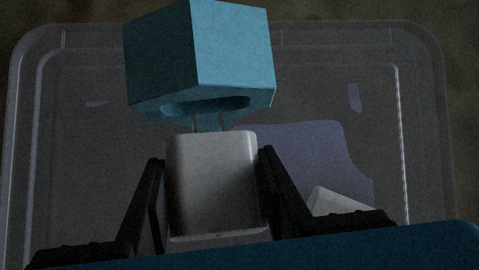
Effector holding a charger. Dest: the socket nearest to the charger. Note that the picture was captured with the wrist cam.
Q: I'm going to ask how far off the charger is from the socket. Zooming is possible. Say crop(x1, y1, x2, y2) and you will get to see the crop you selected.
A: crop(80, 0, 350, 270)
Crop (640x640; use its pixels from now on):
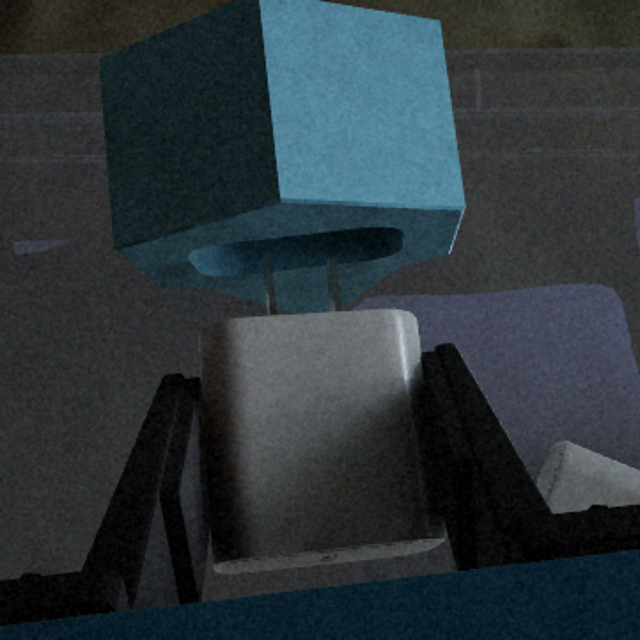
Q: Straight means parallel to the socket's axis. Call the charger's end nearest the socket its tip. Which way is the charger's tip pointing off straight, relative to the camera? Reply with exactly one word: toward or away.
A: away
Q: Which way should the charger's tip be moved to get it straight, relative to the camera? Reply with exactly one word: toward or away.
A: toward
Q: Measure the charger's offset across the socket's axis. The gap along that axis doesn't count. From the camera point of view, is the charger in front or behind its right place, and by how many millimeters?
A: In front, 6 mm
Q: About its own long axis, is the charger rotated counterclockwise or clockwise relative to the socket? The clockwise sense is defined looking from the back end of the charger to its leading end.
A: clockwise
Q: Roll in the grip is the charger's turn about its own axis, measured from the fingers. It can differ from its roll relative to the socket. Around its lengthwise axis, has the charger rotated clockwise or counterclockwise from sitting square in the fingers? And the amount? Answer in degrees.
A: clockwise, 8°
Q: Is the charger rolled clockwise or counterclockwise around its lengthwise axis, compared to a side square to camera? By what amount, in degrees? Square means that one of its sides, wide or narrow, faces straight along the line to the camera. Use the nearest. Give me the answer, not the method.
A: clockwise, 7°
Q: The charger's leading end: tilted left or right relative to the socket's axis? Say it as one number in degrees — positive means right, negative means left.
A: 0
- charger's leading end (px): (299, 261)
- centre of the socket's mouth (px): (298, 253)
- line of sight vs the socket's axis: 76°
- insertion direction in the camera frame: [-0.12, -0.98, 0.16]
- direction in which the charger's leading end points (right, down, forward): [-0.12, -0.94, 0.31]
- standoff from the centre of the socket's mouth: 3 mm
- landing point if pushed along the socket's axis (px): (297, 246)
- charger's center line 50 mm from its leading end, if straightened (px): (326, 512)
